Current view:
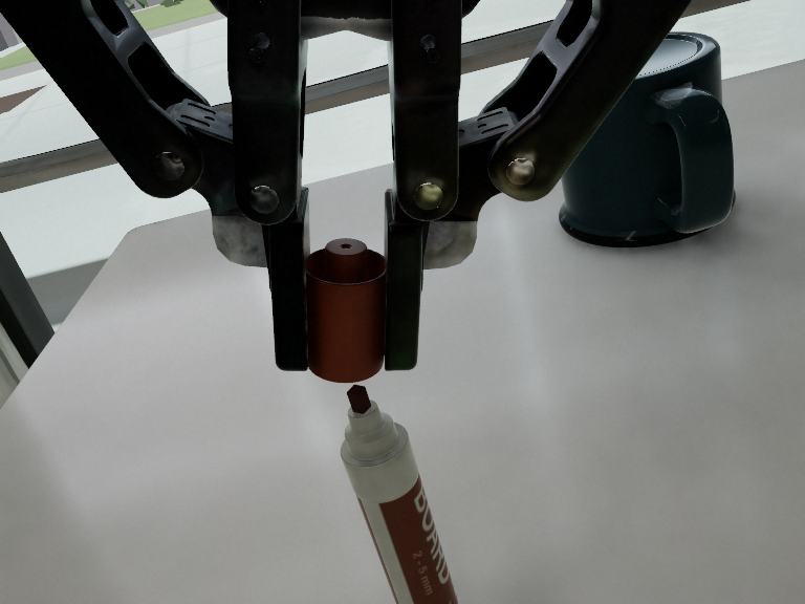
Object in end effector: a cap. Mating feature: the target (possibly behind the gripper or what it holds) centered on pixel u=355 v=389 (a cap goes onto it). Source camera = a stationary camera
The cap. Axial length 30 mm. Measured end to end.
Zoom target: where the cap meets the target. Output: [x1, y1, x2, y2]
[220, 230, 410, 420]
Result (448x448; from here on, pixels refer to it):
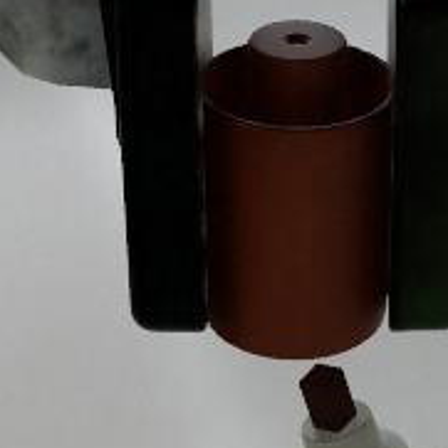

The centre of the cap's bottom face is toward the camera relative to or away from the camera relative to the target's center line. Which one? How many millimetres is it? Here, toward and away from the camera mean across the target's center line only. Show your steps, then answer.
Bottom at [295, 309], target at [319, 374]
Gap along the axis ≈ 8.5 mm
Pushed straight on, it lands at [318, 376]
Its miss has a component of 1.5 px toward the camera
Scale that way ≈ 5.34 px/mm
Offset = 1.5 / 5.34 = 0.3 mm
Answer: Toward, 0.3 mm

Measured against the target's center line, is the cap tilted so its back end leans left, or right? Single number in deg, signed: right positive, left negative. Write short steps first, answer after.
Bottom at [295, 309]
30 mm back along its center line: [297, 41]
If it were straight, that would be at [206, 48]
The difference has a component of 88.7 px right
At about 10.81 px/mm, that's 88.7 / 10.81 = 8.2 mm
Its back end leans asin(8.2 / 30) = 16° that way, so its bottom points left
Answer: 16

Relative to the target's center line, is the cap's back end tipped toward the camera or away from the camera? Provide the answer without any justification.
Toward

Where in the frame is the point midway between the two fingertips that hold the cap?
[298, 282]

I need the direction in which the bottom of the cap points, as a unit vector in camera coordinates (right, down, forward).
[-0.04, 0.87, 0.49]

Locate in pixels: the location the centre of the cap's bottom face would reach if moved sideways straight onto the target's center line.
[297, 307]
